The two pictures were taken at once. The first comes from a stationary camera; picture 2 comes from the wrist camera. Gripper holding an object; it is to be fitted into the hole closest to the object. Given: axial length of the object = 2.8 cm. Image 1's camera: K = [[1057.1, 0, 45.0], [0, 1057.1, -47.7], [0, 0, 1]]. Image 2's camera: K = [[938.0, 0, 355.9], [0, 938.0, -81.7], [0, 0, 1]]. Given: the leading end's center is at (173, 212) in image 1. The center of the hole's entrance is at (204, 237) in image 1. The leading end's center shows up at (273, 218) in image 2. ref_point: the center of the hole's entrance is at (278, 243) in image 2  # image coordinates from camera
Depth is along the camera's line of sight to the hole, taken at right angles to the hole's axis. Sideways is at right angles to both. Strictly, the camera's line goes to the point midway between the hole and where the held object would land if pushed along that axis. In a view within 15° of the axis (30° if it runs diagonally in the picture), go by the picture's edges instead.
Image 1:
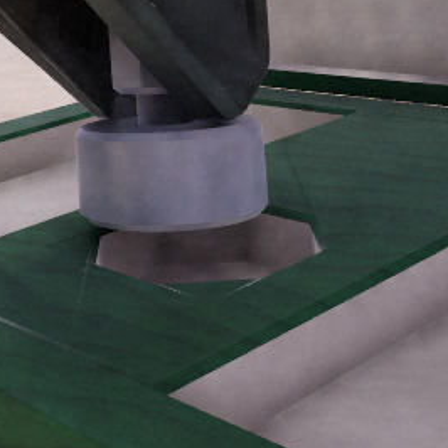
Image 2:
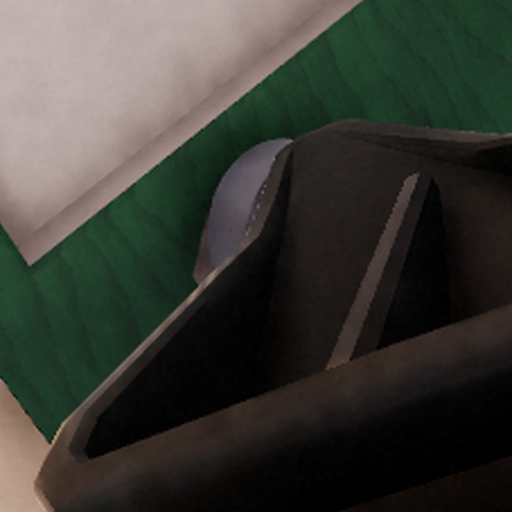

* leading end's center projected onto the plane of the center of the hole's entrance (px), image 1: (175, 228)
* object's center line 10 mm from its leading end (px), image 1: (168, 140)
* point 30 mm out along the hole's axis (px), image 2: (391, 307)

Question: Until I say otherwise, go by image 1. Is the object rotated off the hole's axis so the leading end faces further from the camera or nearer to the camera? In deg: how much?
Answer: 7° nearer

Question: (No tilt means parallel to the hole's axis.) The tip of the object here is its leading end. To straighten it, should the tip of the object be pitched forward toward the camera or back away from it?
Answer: The tip should be pitched back away from the camera.

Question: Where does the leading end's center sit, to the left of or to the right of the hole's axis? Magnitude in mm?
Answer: 3.8 mm left
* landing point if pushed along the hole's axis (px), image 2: (265, 215)

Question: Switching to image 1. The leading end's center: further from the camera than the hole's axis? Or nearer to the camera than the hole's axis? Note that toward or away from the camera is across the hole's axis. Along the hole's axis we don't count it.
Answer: further

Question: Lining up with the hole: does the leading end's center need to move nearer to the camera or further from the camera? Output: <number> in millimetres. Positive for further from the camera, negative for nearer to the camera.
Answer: -4.6
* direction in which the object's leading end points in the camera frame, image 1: [0.07, 1.00, -0.06]

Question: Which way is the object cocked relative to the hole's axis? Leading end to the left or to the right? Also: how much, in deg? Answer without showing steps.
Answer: 1° left

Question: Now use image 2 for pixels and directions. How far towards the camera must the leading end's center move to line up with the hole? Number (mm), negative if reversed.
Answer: -5.1

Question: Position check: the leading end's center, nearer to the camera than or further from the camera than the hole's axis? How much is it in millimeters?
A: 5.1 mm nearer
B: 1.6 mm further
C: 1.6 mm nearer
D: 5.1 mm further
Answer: A

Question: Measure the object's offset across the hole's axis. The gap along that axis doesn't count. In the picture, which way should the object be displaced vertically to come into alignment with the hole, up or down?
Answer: Down

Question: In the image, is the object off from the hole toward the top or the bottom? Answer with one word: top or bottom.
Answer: top
